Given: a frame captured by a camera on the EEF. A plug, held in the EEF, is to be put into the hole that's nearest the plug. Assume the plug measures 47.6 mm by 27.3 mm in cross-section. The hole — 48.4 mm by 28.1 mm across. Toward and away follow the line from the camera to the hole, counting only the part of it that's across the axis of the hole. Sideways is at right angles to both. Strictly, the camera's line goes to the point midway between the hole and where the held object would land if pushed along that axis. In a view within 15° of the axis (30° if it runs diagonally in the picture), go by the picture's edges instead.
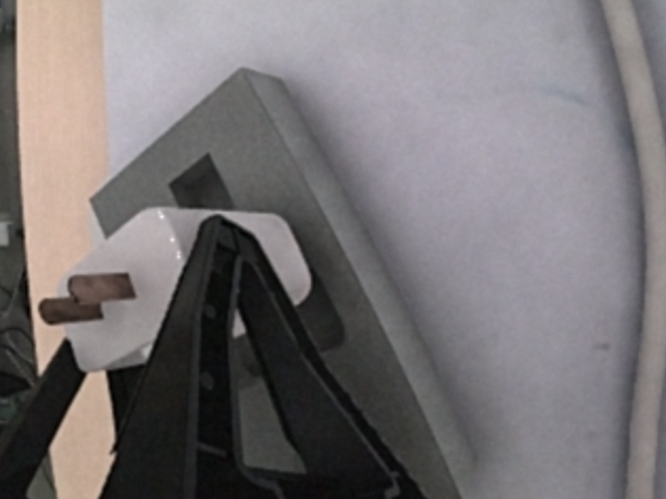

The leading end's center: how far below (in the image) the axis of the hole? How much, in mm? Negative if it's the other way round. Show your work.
Leading end at [241, 284], hole at [267, 332]
Gap along the axis ≈ 5.8 mm
Pushed straight in, it lands at [251, 281]
Its miss has a component of 52.7 px toward the top of the picture
Scale that way ≈ 3.25 px/mm
Offset = 52.7 / 3.25 = 16.2 mm
=> -16.2

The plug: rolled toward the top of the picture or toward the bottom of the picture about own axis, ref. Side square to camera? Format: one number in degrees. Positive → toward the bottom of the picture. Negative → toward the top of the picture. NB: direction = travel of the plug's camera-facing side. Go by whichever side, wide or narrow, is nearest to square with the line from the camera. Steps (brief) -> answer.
Across its leading end, its midline runs from [225, 245] to [258, 325]
Square to the camera, that would run from [237, 241] to [246, 328]
So it's rolled about 20° toward the top of the picture
=> -20

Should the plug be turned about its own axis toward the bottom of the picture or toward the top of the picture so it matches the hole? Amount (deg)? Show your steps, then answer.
Across its leading end, its midline runs from [225, 245] to [258, 325]
Matched to the hole, that would run from [226, 245] to [257, 325]
So it's rolled about 1° toward the top of the picture
=> 1° down

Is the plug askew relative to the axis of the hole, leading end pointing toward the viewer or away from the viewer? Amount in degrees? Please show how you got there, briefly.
Leading end at [241, 284]
50 mm back along its center line: [110, 297]
If it were straight, that would be at [123, 321]
The difference has a component of 5.0 px away from the viewer
At about 2.98 px/mm, that's 5.0 / 2.98 = 1.7 mm
Its back end leans asin(1.7 / 50) = 2° that way, so its leading end points toward the viewer
=> 2° toward
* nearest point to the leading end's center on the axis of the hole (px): [258, 336]
